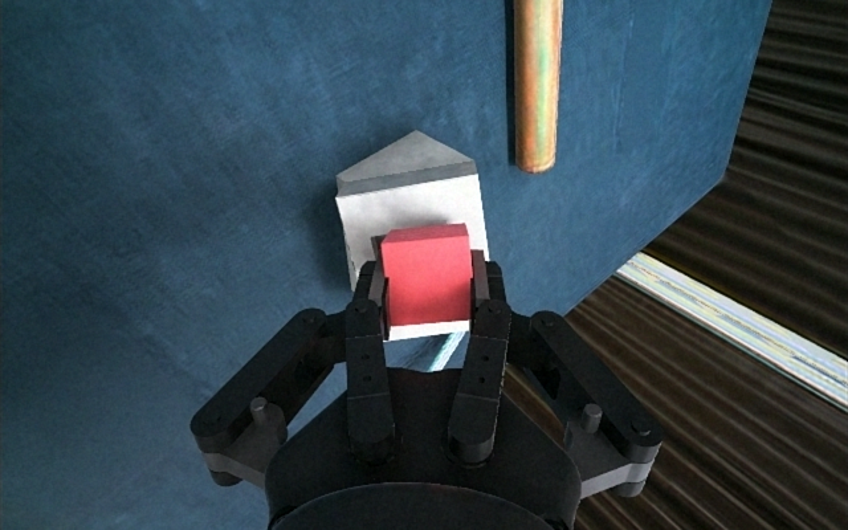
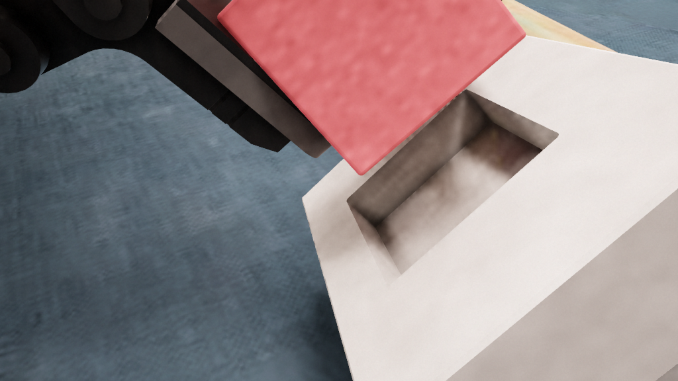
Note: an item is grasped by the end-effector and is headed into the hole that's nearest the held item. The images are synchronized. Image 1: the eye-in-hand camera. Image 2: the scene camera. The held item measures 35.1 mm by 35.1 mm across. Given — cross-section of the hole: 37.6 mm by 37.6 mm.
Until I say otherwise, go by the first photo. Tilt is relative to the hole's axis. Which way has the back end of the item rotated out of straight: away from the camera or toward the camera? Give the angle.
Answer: Toward the camera, 13°

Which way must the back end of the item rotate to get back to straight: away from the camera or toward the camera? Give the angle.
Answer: Away from the camera, 13°

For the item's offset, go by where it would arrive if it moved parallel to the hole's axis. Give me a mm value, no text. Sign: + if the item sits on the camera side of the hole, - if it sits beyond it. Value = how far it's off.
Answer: 7

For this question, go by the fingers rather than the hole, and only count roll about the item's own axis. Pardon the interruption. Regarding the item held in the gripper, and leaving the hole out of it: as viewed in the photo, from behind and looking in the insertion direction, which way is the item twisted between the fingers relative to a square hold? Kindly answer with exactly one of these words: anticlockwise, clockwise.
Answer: anticlockwise

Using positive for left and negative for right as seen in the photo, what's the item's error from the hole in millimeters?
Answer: -7 mm

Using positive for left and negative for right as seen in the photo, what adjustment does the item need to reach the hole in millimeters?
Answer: +7 mm

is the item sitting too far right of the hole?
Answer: yes

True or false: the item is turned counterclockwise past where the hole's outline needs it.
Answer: False
